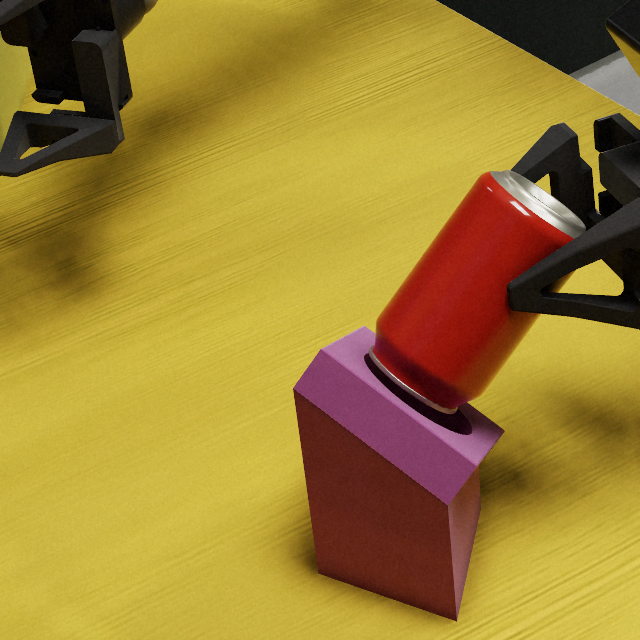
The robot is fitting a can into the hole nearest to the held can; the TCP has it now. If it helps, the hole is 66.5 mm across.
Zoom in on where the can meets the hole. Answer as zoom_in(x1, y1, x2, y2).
zoom_in(190, 170, 560, 540)
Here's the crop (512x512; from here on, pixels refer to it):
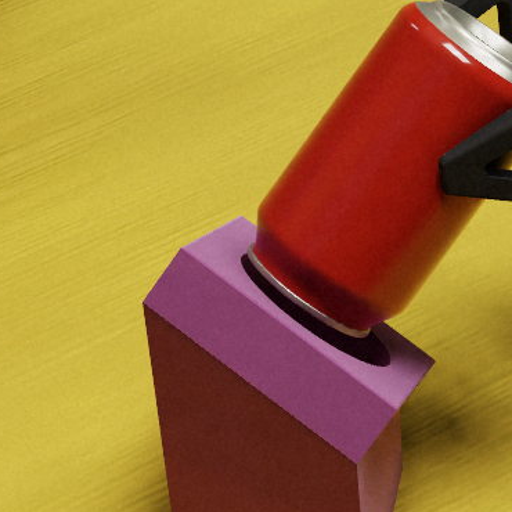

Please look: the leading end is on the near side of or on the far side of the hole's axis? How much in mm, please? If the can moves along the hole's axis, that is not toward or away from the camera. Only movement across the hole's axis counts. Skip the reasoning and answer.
1.2 mm to the far side

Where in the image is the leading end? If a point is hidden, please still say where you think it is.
[305, 293]

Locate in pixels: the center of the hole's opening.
[316, 309]

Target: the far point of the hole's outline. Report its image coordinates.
[327, 292]

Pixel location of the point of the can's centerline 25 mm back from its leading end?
[345, 239]

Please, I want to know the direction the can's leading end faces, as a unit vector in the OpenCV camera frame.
[-0.56, 0.80, 0.22]

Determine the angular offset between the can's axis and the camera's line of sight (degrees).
77.2

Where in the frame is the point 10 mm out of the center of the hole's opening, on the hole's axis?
[331, 287]

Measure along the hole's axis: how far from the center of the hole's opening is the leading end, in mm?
2.3 mm

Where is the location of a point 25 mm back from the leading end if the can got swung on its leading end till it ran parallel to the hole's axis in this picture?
[345, 239]
